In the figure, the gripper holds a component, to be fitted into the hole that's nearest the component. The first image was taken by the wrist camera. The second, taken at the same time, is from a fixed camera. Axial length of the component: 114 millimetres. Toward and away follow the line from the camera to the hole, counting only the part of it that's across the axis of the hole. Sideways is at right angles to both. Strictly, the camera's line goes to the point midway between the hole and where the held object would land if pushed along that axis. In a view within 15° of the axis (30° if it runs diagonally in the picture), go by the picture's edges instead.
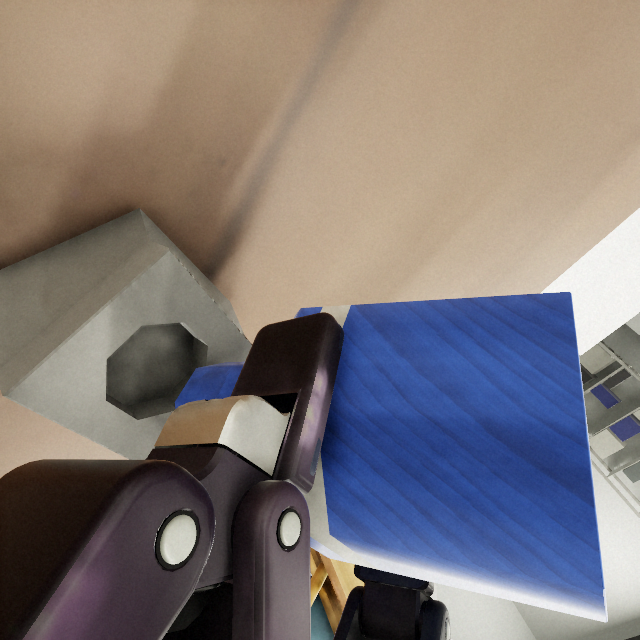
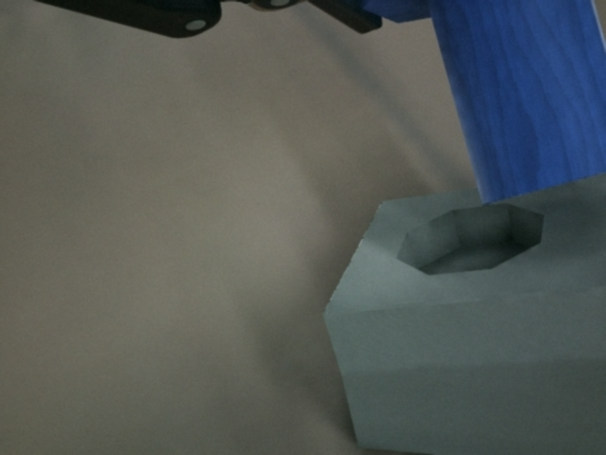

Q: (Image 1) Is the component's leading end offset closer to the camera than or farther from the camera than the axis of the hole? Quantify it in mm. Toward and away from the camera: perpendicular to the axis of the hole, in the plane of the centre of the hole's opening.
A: 22.8 mm farther
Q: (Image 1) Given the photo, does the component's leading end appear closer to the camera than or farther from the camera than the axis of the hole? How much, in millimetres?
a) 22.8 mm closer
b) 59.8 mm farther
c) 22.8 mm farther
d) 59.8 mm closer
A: c
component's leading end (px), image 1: (216, 409)
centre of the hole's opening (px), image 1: (161, 370)
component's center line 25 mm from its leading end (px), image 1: (265, 413)
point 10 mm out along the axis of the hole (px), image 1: (173, 382)
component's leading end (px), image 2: (560, 184)
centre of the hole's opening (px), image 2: (469, 237)
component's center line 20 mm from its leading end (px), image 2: (537, 101)
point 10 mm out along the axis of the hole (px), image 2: (461, 200)
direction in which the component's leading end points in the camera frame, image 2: [0.26, 0.97, -0.03]
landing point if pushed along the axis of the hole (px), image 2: (567, 222)
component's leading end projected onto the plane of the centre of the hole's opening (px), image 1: (203, 398)
